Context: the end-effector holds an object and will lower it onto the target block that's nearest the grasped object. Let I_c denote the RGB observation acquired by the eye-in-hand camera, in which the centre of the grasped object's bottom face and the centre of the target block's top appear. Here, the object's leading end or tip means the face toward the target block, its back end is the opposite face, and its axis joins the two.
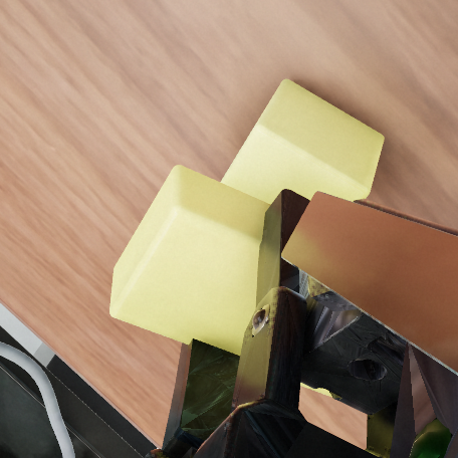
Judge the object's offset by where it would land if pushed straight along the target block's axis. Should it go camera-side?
Yes.
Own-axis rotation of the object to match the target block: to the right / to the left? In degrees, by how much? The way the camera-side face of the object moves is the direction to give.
2° left
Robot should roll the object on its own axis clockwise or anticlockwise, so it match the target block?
anticlockwise
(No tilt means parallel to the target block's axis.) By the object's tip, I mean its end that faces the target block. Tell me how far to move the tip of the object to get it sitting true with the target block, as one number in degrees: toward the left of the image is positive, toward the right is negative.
-19°
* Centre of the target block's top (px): [282, 204]
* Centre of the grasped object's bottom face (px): [273, 270]
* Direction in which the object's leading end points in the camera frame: [-0.04, -0.58, 0.81]
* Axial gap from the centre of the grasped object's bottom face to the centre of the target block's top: 20.1 mm
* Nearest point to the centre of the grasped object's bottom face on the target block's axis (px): [261, 250]
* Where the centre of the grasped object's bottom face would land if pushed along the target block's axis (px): [293, 223]
